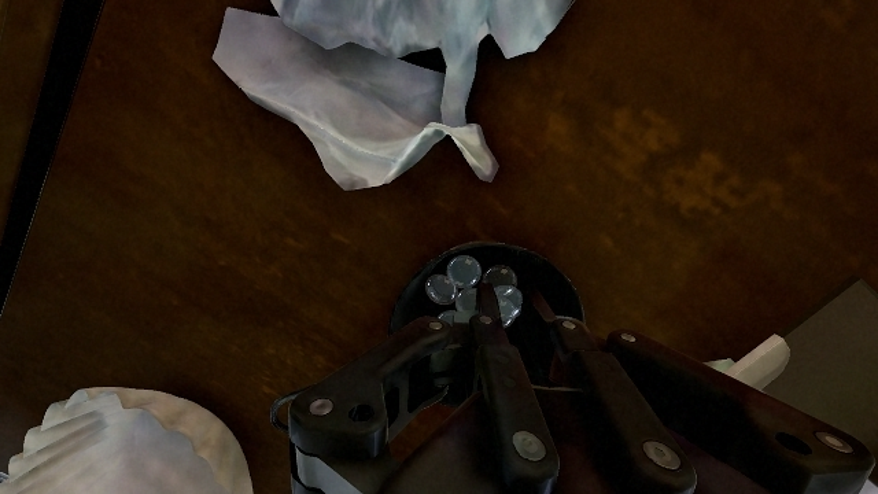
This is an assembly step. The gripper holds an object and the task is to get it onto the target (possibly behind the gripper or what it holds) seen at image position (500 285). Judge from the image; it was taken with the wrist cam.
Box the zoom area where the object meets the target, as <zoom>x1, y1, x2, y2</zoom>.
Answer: <zoom>420, 220, 560, 360</zoom>
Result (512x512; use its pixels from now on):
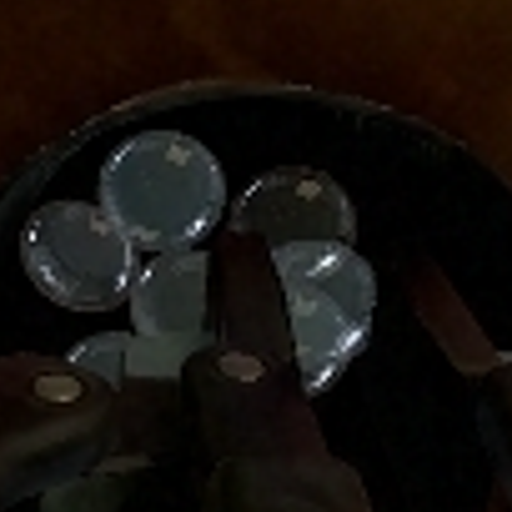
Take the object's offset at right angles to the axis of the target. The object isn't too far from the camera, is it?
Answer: Yes, it is.
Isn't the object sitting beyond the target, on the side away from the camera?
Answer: Yes
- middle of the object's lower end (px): (306, 292)
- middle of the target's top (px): (296, 241)
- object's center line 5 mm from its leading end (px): (312, 311)
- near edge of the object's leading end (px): (289, 237)
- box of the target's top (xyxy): [257, 205, 335, 276]
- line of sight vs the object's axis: 31.4°
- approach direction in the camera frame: [0.06, -0.28, 0.96]
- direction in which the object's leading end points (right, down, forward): [0.04, -0.37, 0.93]
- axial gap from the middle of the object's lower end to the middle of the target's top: 12 mm
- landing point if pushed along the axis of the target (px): (296, 256)
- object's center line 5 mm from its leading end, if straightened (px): (311, 308)
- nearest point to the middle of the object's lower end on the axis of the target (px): (307, 275)
